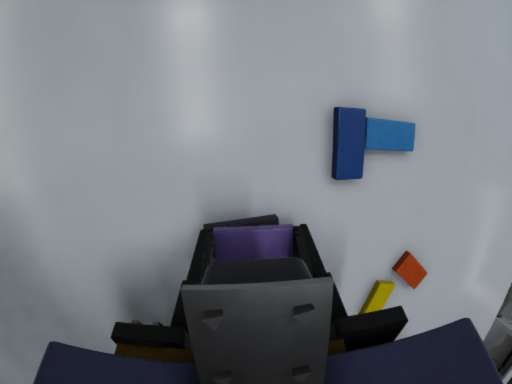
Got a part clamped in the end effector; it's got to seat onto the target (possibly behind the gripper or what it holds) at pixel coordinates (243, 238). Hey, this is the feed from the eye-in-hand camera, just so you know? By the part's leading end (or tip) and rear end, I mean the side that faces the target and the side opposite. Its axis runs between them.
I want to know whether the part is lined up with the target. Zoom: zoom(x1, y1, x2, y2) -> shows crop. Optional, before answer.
zoom(160, 140, 320, 300)
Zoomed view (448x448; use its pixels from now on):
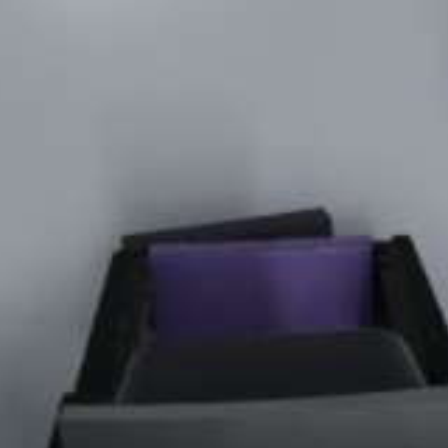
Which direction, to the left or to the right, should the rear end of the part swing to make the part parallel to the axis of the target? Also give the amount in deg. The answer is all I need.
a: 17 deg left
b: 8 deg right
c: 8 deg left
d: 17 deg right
b
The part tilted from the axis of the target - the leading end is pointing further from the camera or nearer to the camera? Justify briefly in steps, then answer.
Leading end at (264, 286)
10 mm back along its center line: (265, 306)
If it were straight, that would be at (275, 310)
The difference has a component of 6.8 px nearer to the camera
At about 4.65 px/mm, that's 6.8 / 4.65 = 1.5 mm
Its rear end leans asin(1.5 / 10) = 9° that way, so its leading end points further from the camera
So: Further
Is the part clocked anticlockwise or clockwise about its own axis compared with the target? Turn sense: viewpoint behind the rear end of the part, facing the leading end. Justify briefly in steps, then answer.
Across its leading end, its midline runs from (154, 290) to (373, 280)
Matched to the target, that would run from (155, 295) to (373, 275)
So it's rolled about 3° clockwise
So: Clockwise
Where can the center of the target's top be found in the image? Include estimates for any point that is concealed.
(233, 276)
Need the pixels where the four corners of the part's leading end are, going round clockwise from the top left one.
(150, 243), (373, 233), (372, 325), (159, 335)
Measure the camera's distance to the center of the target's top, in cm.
15.2 cm
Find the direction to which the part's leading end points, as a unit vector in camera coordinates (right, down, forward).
[-0.03, -0.19, 0.98]
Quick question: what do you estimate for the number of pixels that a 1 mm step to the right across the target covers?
4.9
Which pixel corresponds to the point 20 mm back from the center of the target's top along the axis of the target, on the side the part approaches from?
(251, 324)
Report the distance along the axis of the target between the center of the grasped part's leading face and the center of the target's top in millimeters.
7.0 mm
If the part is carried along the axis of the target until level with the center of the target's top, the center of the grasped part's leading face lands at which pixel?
(257, 271)
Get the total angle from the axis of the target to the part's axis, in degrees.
11 deg
